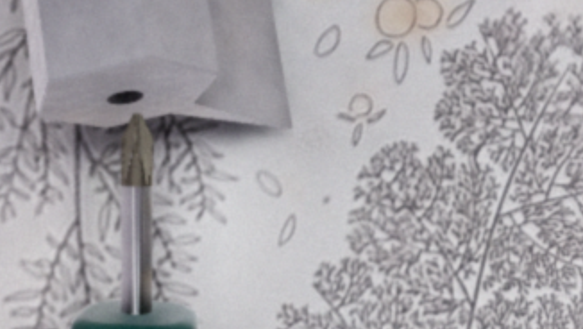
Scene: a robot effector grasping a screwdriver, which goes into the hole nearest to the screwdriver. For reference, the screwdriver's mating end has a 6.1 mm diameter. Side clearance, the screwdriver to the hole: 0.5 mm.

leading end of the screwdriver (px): (137, 113)
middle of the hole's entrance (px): (125, 97)
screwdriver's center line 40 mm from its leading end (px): (136, 323)
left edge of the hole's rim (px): (106, 100)
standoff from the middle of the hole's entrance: 4.4 mm
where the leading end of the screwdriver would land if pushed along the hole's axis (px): (134, 90)
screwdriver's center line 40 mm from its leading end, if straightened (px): (168, 328)

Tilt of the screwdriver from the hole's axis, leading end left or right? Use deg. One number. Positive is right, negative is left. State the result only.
9

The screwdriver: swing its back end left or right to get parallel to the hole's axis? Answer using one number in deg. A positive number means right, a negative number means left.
9

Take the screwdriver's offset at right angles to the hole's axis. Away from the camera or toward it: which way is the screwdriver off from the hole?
toward

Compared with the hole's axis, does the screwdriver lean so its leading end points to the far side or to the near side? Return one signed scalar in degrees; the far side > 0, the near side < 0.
-16

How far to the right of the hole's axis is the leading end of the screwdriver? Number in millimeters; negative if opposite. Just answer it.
1.8

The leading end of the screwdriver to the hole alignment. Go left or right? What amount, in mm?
left, 1.8 mm
